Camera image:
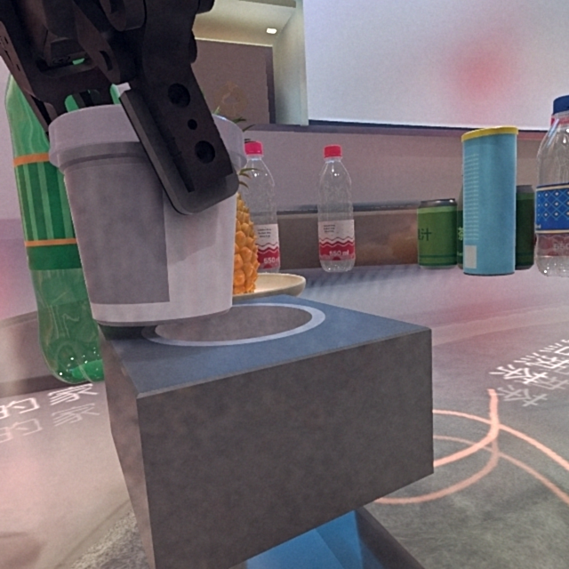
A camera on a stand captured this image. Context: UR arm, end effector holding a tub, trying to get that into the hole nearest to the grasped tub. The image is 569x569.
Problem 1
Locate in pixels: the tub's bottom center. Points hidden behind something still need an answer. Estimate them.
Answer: (165, 314)
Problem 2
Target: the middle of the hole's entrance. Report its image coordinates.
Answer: (235, 320)
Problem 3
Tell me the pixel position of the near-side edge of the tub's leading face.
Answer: (160, 325)
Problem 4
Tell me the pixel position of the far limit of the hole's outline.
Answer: (228, 307)
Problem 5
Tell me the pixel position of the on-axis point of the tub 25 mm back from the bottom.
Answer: (161, 250)
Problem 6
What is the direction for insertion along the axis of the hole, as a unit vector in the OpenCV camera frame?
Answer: [0.06, 0.99, 0.13]
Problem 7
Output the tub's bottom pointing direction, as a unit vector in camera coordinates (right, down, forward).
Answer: [0.05, 1.00, 0.08]
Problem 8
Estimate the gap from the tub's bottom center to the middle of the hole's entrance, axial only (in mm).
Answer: 4
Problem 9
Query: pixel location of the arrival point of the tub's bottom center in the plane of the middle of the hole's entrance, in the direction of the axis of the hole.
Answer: (166, 323)
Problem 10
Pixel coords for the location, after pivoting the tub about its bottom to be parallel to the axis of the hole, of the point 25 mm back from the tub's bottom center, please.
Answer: (159, 251)
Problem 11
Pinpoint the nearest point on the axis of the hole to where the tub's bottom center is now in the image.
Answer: (234, 311)
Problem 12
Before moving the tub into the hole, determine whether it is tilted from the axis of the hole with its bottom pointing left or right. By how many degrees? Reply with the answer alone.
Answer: 1 degree left
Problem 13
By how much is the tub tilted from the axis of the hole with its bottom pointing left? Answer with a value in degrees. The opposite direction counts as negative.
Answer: +1
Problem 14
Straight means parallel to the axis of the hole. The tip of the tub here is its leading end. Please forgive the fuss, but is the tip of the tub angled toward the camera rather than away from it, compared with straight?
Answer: Yes
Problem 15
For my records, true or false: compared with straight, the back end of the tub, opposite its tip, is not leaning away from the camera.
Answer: False
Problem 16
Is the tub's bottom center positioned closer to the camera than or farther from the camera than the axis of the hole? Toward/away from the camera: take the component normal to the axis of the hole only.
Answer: Farther
